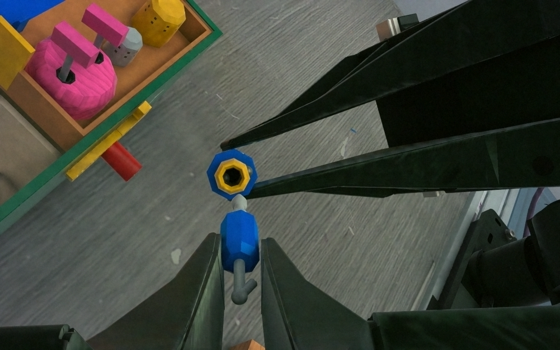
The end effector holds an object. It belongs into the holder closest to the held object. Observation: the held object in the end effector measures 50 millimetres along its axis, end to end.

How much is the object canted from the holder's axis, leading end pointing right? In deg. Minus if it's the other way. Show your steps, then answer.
Leading end at (239, 196)
30 mm back along its center line: (239, 251)
If it were straight, that would be at (238, 210)
The difference has a component of 0.8 px right
At about 4.17 px/mm, that's 0.8 / 4.17 = 0.2 mm
Its tail end leans asin(0.2 / 30) = 0° that way
Answer: 0
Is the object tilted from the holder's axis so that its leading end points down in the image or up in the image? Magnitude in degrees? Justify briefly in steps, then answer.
Leading end at (239, 196)
30 mm back along its center line: (239, 251)
If it were straight, that would be at (238, 210)
The difference has a component of 42.7 px down in the image
At about 4.12 px/mm, that's 42.7 / 4.12 = 10.4 mm
Its tail end leans asin(10.4 / 30) = 20° that way, so its leading end points up in the image
Answer: up, 20°
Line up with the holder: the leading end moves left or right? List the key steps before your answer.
Leading end at (239, 196), holder at (232, 177)
Gap along the axis ≈ 23.8 mm
Pushed straight in, it lands at (239, 188)
Its miss has a component of 7.2 px right
Scale that way ≈ 3.06 px/mm
Offset = 7.2 / 3.06 = 2.4 mm
Answer: left
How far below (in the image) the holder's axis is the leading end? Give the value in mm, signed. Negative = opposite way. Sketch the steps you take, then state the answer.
Leading end at (239, 196), holder at (232, 177)
Gap along the axis ≈ 23.8 mm
Pushed straight in, it lands at (239, 188)
Its miss has a component of 11.1 px down in the image
Scale that way ≈ 3.04 px/mm
Offset = 11.1 / 3.04 = 3.7 mm
Answer: 3.7
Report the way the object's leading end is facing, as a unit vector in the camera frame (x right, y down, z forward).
[-0.06, -0.42, 0.91]
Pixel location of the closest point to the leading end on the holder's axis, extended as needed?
(230, 183)
